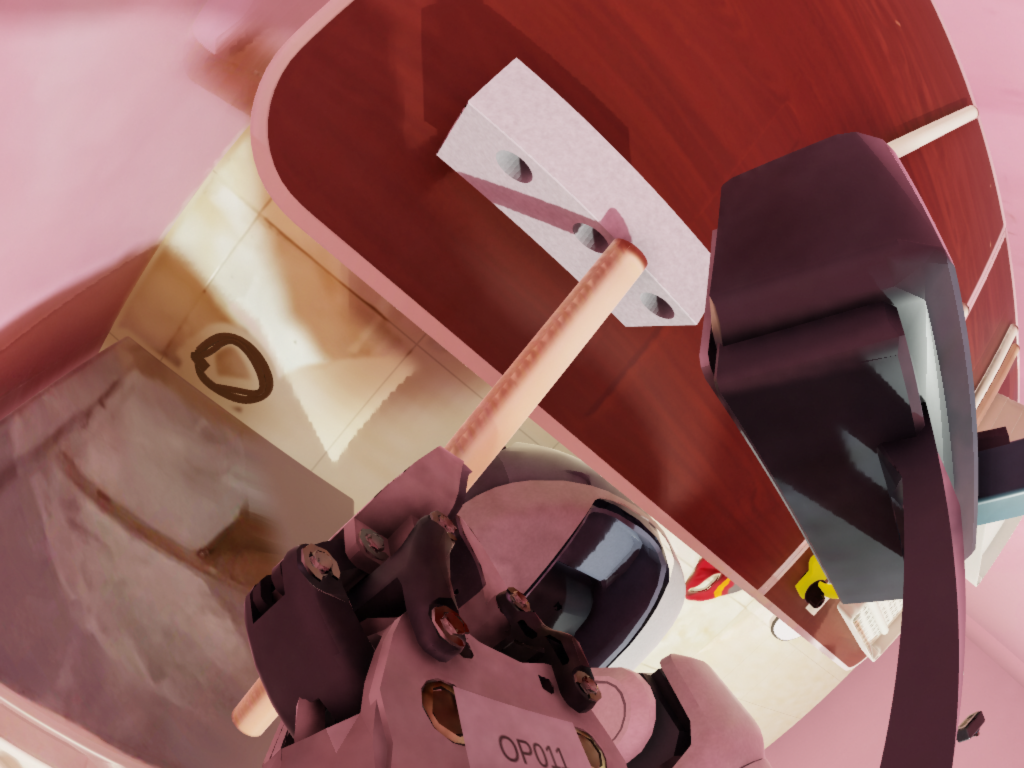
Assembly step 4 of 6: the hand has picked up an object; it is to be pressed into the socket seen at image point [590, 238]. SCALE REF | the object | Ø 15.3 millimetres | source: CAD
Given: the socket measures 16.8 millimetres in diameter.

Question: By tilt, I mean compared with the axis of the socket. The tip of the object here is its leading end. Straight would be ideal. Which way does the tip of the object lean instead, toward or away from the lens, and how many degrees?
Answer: Toward the lens, 3°
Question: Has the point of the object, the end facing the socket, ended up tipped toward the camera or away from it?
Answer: Toward the camera
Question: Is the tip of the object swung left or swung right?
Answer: It's swung right.
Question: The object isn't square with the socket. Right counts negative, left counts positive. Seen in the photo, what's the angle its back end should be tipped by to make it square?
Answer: -3°
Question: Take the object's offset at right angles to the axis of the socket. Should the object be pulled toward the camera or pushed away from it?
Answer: pushed
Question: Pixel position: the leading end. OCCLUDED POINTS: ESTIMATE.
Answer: (630, 253)
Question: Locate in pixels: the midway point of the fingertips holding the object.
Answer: (418, 503)
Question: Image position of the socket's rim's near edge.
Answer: (595, 229)
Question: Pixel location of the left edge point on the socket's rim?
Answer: (572, 225)
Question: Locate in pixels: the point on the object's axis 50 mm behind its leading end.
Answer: (545, 358)
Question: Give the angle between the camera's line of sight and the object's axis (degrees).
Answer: 65°
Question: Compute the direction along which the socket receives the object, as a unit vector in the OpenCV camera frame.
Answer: [0.58, -0.80, 0.14]
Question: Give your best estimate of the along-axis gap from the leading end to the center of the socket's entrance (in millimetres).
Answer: 2.6 mm
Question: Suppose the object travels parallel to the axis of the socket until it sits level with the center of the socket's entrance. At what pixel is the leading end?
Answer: (633, 248)
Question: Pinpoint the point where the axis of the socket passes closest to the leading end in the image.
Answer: (587, 243)
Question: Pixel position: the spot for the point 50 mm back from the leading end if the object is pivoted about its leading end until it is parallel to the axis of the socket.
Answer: (552, 362)
